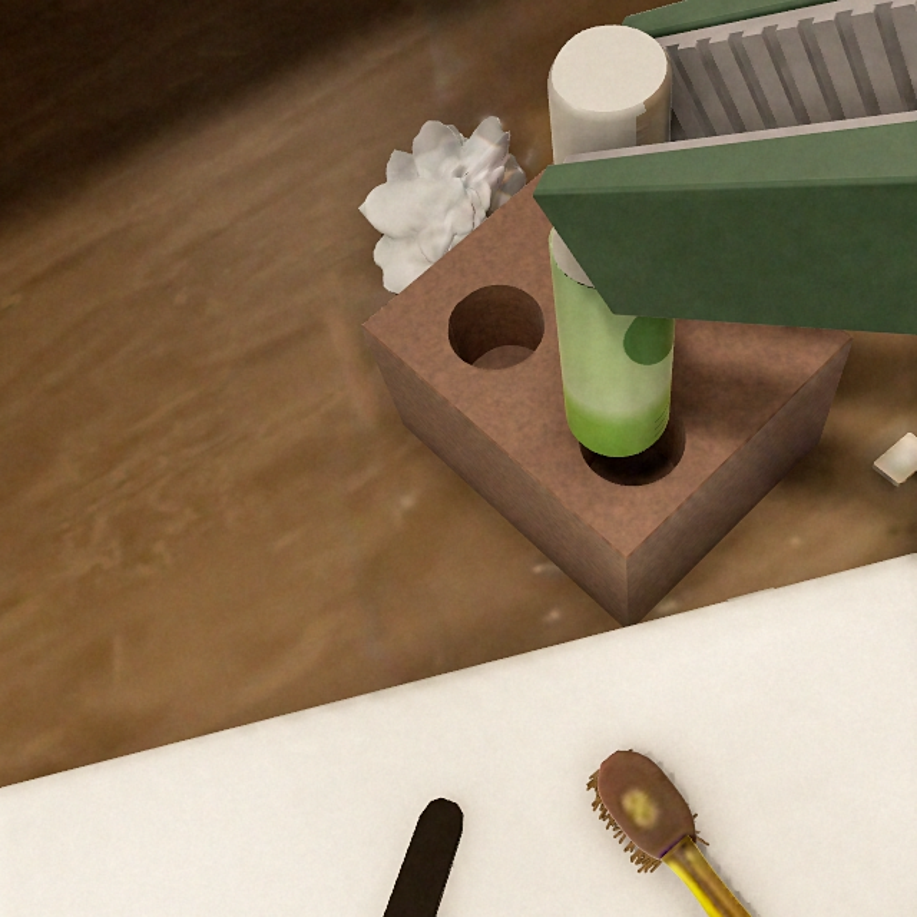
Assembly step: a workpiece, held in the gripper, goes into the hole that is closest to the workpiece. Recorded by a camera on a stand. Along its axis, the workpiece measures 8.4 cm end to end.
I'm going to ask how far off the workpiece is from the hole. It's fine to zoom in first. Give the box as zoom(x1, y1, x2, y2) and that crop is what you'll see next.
zoom(460, 300, 710, 550)
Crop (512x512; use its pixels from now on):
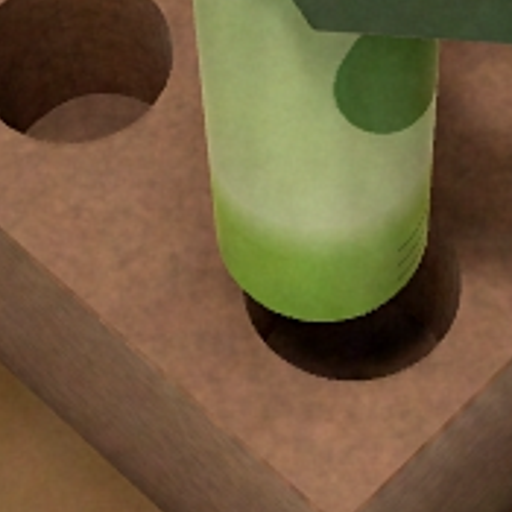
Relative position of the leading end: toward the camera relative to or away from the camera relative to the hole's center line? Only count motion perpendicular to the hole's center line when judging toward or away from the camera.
Away
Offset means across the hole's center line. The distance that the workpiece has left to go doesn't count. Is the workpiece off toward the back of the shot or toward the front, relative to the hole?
Toward the back
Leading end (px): (321, 235)
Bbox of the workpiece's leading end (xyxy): [220, 146, 424, 327]
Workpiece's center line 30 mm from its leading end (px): (318, 59)
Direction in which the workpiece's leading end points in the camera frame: [0.15, 0.43, 0.89]
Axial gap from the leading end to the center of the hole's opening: 7.1 mm
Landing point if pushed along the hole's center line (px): (322, 270)
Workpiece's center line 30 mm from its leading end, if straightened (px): (313, 56)
